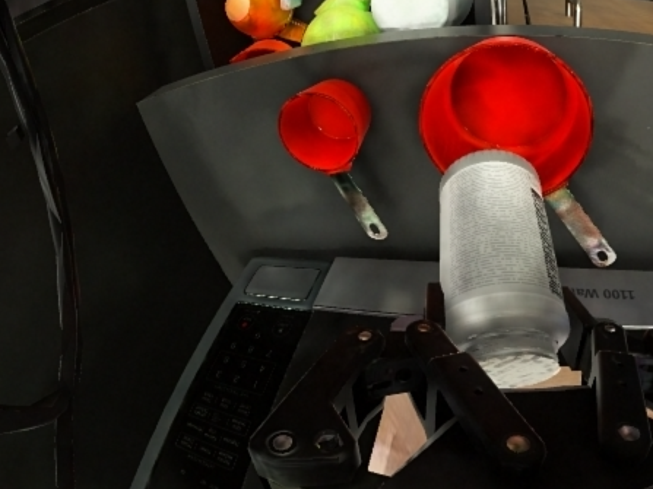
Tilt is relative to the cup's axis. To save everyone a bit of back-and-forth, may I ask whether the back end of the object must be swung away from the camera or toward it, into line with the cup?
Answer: Toward
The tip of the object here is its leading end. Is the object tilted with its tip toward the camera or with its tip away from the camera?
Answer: It's tilted 10° with its tip toward the camera.
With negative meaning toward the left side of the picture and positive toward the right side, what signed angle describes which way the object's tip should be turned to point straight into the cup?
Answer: +9°
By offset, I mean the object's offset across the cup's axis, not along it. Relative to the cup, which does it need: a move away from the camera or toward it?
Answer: toward
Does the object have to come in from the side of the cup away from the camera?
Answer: Yes
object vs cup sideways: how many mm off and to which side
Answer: 5.8 mm, left
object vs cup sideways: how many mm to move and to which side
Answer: 5.8 mm, right
